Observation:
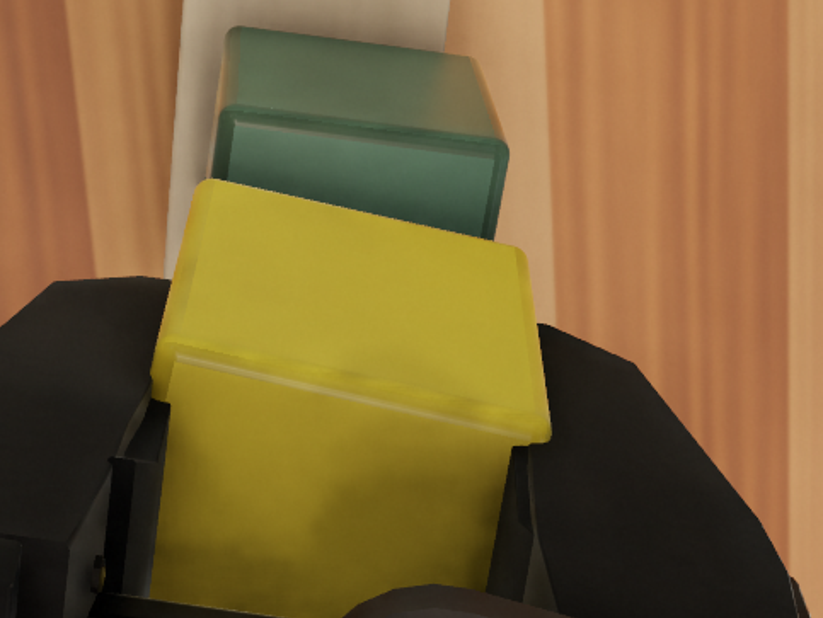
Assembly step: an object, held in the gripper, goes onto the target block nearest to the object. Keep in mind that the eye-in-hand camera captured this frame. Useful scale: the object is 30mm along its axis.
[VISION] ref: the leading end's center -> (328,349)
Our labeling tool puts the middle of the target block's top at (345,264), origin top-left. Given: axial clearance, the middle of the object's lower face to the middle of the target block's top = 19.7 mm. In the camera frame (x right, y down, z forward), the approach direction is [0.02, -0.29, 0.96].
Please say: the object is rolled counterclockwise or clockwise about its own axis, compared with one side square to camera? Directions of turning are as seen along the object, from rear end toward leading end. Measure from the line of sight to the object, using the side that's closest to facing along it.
clockwise
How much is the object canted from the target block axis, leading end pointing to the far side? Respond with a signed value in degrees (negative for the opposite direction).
-3
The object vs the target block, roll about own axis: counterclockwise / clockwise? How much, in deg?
4° clockwise
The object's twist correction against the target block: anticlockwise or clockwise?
The twist correction is anticlockwise.
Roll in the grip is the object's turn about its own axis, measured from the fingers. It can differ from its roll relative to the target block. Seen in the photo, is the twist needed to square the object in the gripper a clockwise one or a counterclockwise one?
It's a counterclockwise twist.
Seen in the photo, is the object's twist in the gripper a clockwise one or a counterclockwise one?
It's a clockwise twist.
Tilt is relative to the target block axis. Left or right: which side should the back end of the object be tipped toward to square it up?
Right
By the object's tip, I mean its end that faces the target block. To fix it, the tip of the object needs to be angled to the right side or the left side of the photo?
It needs to be angled to the left side.
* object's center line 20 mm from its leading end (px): (319,471)
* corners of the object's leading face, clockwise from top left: (199,169), (531,244), (451,520), (137,449)
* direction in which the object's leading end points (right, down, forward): [0.08, -0.34, 0.94]
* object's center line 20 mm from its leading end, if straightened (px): (336,460)
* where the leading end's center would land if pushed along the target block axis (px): (322,263)
